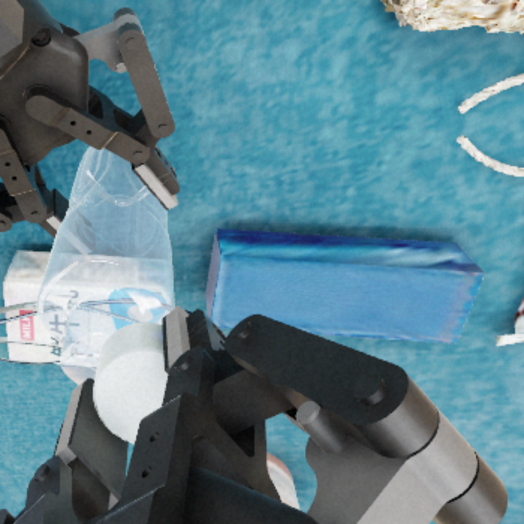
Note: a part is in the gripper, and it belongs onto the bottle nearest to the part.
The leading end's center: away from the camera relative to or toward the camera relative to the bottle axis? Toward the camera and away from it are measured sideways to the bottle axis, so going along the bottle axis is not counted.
toward
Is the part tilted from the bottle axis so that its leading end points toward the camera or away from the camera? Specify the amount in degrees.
12.9° away
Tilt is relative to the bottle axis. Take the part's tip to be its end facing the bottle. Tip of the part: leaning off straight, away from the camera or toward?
Away
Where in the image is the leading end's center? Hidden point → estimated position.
(147, 368)
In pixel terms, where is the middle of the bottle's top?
(99, 365)
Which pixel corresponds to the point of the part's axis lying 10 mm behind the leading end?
(147, 384)
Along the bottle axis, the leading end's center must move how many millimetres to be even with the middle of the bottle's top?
6 mm
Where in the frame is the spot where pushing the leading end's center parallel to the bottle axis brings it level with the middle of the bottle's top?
(148, 357)
